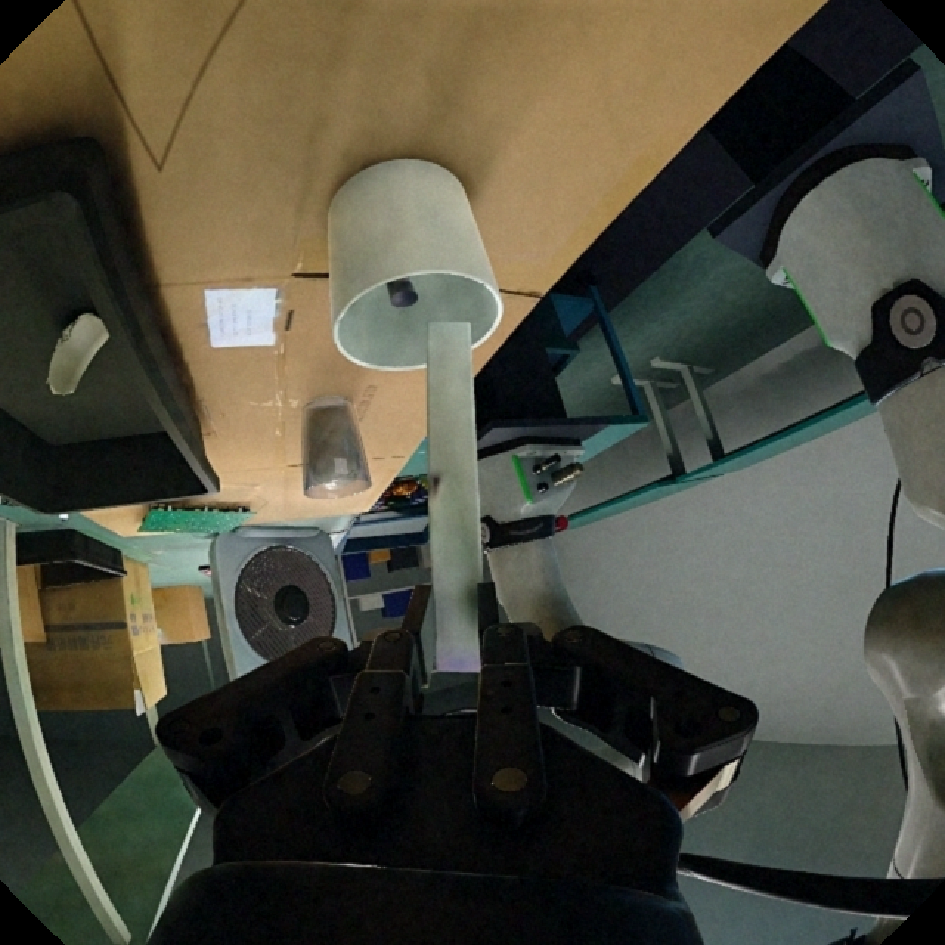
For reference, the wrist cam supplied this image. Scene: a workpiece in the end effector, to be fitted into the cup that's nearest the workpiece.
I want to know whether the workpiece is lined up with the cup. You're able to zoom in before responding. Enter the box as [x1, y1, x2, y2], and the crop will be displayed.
[230, 140, 590, 500]
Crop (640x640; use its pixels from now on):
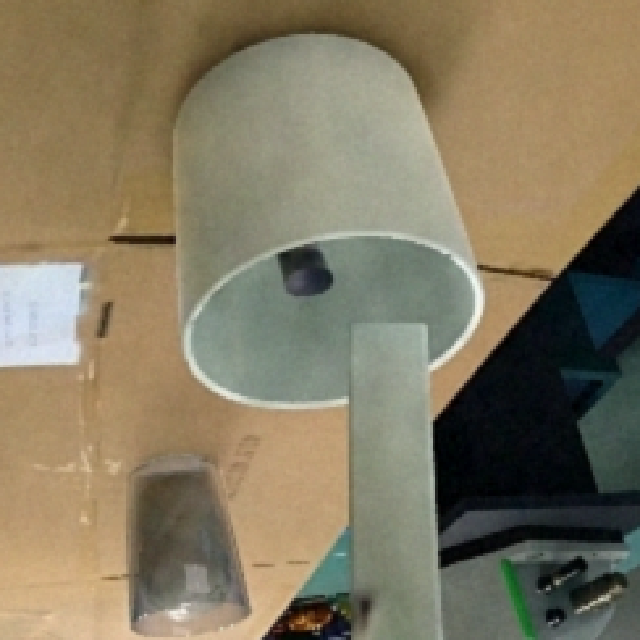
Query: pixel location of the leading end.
[387, 325]
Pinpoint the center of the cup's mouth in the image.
[335, 334]
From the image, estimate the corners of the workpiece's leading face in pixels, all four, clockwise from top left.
[347, 323], [425, 319], [426, 328], [349, 332]
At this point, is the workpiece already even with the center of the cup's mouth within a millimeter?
no
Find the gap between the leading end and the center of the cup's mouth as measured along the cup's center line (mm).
5.1
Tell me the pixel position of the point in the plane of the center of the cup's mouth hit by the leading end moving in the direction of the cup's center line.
[383, 310]
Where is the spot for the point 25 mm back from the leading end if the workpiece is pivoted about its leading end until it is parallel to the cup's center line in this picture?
[406, 407]
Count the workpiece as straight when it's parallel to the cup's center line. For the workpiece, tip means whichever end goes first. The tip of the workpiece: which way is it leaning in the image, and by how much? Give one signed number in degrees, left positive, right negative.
-10°
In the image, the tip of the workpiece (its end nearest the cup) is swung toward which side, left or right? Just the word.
right
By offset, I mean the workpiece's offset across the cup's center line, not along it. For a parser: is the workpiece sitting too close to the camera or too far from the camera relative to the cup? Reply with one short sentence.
It is too close to the camera.
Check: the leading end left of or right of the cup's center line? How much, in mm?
13.8 mm right
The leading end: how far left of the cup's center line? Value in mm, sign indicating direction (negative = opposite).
-13.8
